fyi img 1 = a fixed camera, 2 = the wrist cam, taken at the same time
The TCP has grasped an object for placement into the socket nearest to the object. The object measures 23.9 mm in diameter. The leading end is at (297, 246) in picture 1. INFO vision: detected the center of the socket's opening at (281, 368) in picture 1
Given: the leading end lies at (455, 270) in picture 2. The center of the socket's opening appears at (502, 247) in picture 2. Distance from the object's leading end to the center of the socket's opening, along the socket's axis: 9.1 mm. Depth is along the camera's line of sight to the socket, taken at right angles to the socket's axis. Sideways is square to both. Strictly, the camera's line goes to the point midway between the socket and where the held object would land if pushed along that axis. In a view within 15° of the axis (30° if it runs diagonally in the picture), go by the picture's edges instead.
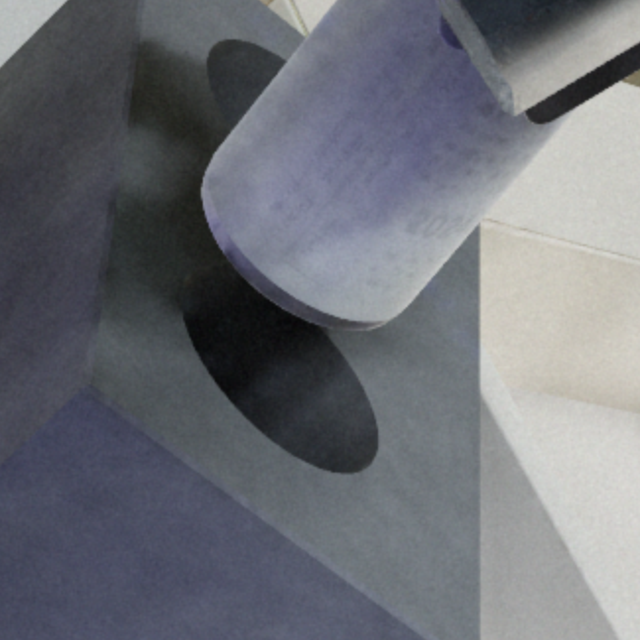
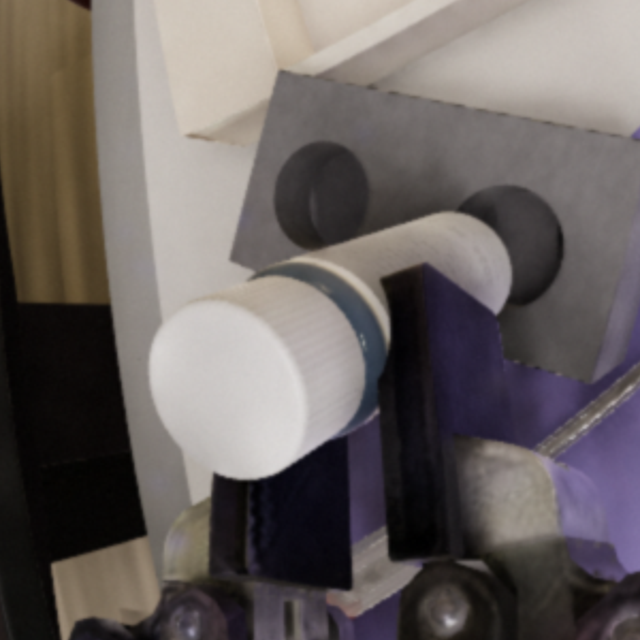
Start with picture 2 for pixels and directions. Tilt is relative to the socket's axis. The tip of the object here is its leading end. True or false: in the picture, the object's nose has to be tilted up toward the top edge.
False
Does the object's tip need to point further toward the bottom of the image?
Yes
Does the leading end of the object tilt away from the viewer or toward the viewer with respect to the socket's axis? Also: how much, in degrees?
away, 4°
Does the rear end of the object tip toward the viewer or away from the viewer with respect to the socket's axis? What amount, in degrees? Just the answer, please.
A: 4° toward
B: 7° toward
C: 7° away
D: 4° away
A
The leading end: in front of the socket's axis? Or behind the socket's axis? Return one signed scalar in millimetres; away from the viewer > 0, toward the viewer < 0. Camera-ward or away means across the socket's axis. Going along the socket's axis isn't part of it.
+6
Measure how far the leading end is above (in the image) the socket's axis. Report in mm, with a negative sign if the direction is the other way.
-5
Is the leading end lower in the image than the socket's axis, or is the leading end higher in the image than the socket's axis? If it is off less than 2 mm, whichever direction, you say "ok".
lower
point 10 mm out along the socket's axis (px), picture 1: (349, 305)
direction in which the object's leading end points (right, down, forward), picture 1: [-0.57, 0.63, 0.53]
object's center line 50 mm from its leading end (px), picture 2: (338, 333)
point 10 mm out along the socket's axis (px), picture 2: (485, 246)
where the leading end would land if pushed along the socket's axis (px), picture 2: (472, 270)
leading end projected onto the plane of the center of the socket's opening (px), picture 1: (235, 304)
